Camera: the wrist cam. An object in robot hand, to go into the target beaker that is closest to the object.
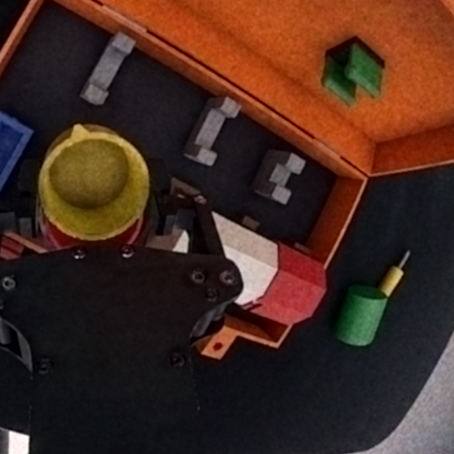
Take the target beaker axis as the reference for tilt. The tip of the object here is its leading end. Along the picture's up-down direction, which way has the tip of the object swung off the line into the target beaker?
Upward
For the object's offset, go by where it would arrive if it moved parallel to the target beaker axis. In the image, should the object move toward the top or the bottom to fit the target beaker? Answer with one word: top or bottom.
bottom
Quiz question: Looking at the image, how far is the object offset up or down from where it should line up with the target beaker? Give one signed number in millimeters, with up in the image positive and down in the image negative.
+28.3 mm
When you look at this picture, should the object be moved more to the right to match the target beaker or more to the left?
right
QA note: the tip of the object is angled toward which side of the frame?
Right
